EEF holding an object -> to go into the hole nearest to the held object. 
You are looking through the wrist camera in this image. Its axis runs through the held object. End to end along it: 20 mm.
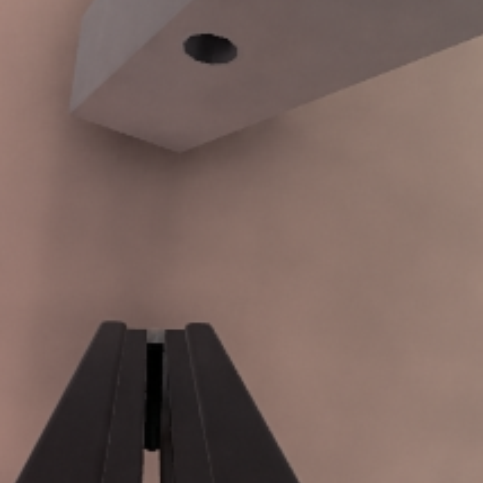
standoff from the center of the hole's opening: 35.0 mm
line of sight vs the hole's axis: 65°
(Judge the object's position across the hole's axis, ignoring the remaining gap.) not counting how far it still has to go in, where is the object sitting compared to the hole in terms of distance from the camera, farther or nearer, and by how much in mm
farther, 4.1 mm
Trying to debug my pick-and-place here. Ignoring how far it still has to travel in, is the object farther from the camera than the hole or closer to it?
Farther
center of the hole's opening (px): (210, 49)
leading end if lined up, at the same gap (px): (155, 330)
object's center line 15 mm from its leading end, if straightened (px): (137, 424)
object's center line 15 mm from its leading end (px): (152, 420)
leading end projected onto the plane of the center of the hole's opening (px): (207, 66)
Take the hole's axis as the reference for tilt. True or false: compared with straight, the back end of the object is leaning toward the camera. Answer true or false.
false
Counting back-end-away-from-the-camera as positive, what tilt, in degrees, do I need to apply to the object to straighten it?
-11 degrees
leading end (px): (155, 329)
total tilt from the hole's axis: 14°
